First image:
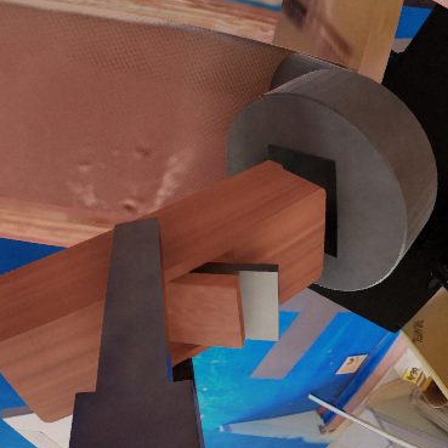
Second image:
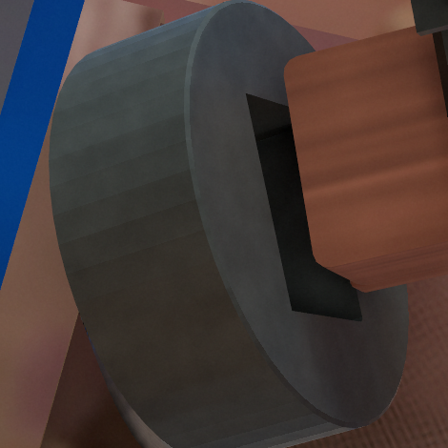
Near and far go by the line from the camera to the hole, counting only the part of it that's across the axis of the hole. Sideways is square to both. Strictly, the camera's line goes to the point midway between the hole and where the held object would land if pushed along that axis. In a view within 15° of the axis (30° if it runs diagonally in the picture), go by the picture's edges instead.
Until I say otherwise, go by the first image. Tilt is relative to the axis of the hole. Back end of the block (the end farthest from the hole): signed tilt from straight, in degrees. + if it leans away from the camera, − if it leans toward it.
4°
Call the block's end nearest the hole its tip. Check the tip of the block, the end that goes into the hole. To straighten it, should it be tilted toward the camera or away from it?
Away from it
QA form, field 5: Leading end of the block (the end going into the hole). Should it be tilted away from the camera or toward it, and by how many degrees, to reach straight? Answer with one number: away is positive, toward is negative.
4°
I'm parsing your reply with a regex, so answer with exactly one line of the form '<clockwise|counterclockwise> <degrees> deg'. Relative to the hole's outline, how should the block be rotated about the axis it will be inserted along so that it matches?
counterclockwise 2 deg
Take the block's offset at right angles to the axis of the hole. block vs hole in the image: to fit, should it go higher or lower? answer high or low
high
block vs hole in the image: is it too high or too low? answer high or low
low
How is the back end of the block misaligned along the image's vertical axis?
Tilted up
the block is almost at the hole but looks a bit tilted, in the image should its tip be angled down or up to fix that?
its tip should be angled up.
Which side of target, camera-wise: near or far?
Far.
